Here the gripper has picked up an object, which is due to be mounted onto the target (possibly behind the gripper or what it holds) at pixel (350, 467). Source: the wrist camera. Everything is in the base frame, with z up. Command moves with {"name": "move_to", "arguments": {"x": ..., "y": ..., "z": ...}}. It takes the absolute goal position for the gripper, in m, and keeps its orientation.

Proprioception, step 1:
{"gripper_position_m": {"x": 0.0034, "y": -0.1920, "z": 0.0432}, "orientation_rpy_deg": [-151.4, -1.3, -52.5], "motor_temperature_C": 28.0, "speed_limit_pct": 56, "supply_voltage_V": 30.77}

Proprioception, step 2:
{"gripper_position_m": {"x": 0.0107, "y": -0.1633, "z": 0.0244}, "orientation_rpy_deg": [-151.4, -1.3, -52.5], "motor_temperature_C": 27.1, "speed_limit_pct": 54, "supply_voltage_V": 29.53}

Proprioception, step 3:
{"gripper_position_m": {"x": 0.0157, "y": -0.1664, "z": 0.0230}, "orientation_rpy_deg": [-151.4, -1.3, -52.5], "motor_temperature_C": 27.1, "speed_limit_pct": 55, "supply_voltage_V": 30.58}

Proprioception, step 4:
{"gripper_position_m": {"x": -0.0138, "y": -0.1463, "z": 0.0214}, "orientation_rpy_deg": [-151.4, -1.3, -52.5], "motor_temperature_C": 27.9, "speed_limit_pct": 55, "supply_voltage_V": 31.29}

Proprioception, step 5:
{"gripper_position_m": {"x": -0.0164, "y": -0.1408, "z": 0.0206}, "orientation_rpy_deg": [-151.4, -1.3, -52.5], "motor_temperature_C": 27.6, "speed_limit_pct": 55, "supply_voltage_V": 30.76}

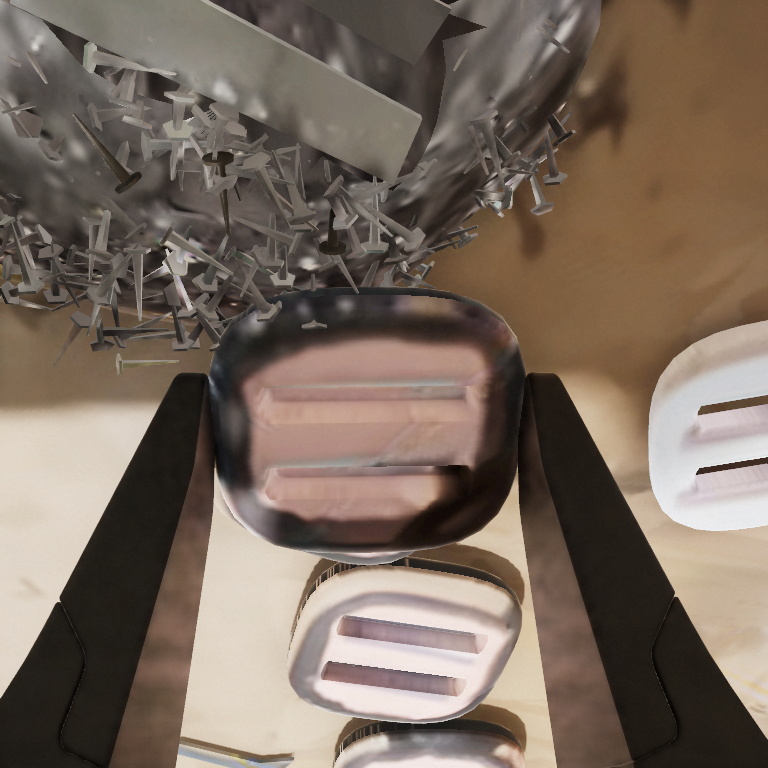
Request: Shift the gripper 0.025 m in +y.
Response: {"name": "move_to", "arguments": {"x": -0.0164, "y": -0.1158, "z": 0.0206}}
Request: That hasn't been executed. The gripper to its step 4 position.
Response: {"name": "move_to", "arguments": {"x": -0.0138, "y": -0.1463, "z": 0.0214}}
